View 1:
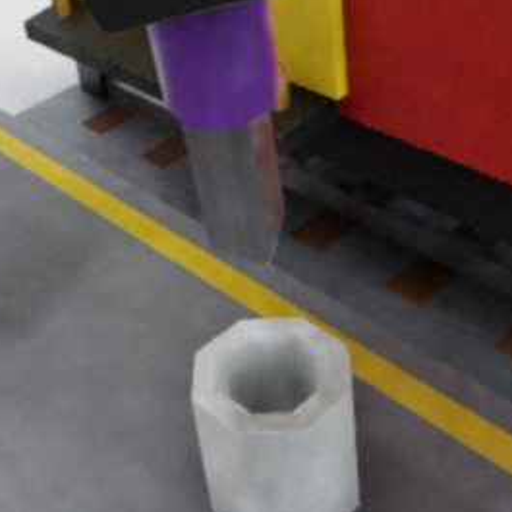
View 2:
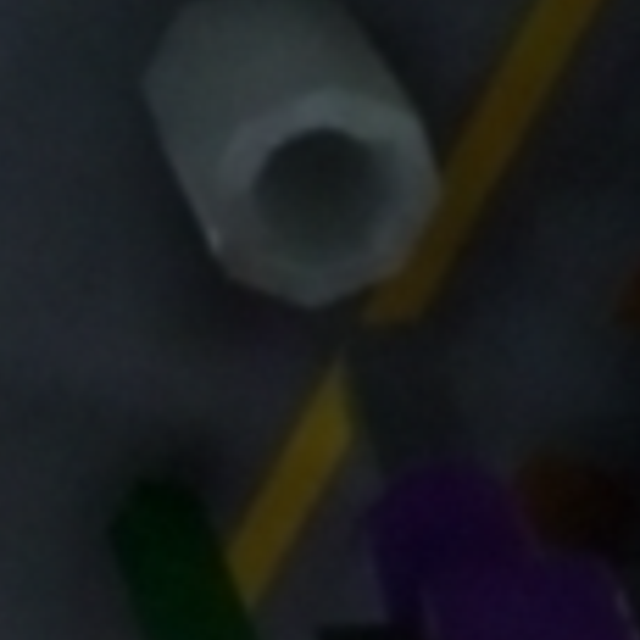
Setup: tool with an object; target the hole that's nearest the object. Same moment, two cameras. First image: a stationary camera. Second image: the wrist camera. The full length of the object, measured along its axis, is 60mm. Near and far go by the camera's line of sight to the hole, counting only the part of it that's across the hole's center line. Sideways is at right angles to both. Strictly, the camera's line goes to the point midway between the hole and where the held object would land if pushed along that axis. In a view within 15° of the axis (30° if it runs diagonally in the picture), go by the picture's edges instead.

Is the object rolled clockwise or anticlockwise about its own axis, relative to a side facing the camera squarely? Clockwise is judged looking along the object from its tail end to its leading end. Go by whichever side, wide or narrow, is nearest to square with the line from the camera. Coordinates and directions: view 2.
Clockwise
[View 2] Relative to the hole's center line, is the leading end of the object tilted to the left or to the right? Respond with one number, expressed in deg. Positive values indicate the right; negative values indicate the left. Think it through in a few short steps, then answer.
Leading end at (380, 348)
30 mm back along its center line: (458, 579)
If it were straight, that would be at (506, 573)
The difference has a component of 44.5 px to the left
At about 13.4 px/mm, that's 44.5 / 13.4 = 3.3 mm
Its tail end leans asin(3.3 / 30) = 6° that way, so its leading end points to the right
Final answer: 6
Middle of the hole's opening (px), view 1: (270, 370)
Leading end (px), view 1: (251, 247)
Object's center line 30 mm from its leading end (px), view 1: (214, 53)
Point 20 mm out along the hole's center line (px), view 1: (256, 260)
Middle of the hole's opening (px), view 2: (323, 199)
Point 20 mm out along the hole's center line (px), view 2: (391, 315)
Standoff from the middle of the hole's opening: 24.0 mm
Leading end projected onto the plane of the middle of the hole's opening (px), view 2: (300, 205)
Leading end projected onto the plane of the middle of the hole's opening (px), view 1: (268, 382)
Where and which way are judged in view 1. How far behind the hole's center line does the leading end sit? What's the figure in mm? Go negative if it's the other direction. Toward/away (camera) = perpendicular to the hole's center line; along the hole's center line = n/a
-2.2
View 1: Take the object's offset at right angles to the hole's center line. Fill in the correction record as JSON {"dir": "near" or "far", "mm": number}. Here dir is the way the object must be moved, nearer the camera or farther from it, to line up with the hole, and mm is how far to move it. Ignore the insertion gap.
{"dir": "far", "mm": 2.2}
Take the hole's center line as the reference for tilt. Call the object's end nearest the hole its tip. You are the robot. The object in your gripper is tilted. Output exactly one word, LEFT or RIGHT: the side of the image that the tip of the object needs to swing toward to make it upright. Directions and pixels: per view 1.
LEFT
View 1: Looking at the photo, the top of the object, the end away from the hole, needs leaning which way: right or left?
right
